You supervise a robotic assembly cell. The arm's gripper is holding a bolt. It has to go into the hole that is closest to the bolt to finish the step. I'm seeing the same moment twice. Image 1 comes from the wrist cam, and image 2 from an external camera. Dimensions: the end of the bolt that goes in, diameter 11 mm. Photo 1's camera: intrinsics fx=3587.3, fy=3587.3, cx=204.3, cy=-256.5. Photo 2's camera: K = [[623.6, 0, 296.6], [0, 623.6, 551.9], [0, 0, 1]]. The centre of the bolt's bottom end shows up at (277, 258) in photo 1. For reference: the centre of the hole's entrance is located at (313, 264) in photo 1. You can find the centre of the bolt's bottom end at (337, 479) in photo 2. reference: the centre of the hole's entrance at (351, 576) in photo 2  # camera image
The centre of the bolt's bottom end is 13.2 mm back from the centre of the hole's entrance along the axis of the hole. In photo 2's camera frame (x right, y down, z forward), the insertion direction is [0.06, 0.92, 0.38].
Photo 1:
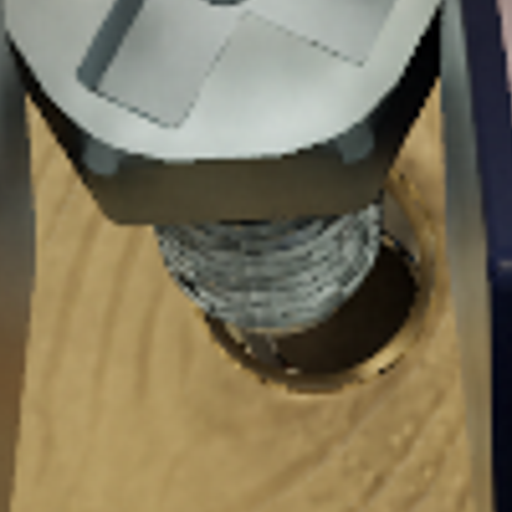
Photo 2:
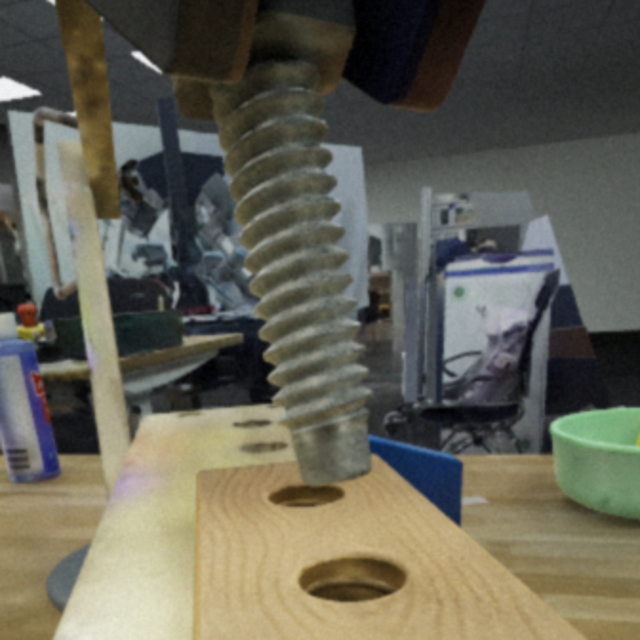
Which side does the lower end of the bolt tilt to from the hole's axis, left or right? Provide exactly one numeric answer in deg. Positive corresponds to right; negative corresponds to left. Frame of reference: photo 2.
8
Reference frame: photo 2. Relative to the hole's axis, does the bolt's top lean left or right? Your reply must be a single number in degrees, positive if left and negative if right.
8
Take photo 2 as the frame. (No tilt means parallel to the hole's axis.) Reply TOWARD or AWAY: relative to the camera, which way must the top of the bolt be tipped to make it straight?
TOWARD
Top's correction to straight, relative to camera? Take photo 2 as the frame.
8° toward the camera.
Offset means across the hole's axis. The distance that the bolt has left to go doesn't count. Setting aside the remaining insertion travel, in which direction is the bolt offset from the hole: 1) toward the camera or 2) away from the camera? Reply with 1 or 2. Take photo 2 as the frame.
1
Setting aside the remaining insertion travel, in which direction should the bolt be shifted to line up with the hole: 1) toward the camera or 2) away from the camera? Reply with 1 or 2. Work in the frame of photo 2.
2
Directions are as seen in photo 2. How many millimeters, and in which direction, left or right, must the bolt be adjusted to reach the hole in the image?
1 mm, right
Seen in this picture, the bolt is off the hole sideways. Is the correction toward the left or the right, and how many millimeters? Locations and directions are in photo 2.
Toward the right, 1 mm
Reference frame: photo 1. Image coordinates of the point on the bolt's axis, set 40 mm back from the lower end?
(234, 19)
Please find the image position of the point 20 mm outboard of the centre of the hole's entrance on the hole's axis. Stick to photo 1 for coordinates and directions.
(310, 247)
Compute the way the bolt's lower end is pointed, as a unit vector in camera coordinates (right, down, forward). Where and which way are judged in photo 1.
[0.06, 0.38, 0.92]
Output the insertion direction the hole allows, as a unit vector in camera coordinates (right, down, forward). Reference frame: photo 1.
[0.04, 0.19, 0.98]
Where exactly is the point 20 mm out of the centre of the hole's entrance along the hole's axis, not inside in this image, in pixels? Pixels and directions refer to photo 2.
(346, 418)
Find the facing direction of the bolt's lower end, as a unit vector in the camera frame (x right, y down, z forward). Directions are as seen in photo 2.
[0.20, 0.95, 0.23]
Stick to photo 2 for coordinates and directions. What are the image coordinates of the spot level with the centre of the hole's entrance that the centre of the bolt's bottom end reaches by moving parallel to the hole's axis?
(341, 581)
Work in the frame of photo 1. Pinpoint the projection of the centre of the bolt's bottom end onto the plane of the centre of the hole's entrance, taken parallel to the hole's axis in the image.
(281, 269)
